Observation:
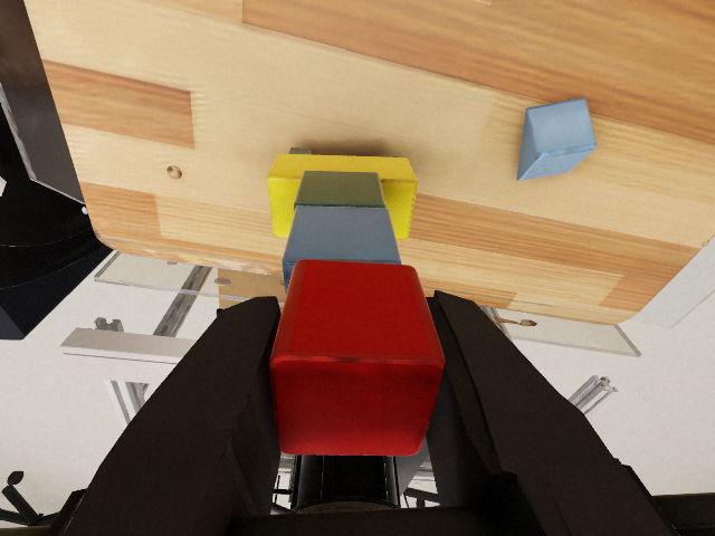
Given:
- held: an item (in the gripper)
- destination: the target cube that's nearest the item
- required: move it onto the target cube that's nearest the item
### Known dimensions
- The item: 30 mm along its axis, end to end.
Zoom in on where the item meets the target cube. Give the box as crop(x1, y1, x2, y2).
crop(150, 90, 470, 410)
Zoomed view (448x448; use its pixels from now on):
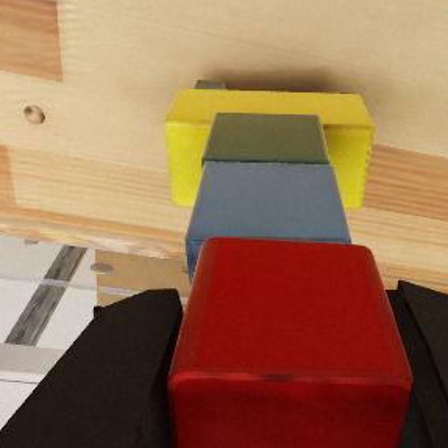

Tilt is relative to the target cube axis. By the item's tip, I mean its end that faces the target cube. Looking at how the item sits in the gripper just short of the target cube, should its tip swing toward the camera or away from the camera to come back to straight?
Its tip should swing 4° toward the camera.

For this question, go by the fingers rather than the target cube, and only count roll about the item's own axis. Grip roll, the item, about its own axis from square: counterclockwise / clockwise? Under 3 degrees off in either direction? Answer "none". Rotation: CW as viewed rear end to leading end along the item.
Clockwise

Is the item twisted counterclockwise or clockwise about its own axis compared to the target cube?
Clockwise

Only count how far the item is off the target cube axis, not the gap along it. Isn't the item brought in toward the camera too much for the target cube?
Yes
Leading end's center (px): (282, 305)
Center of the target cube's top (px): (268, 302)
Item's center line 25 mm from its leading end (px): (286, 421)
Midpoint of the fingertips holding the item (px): (283, 343)
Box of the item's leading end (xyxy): [200, 233, 376, 364]
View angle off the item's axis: 39 degrees
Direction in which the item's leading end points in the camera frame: [-0.03, -0.54, 0.84]
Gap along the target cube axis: 1.6 mm
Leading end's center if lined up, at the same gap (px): (267, 308)
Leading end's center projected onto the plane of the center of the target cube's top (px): (282, 299)
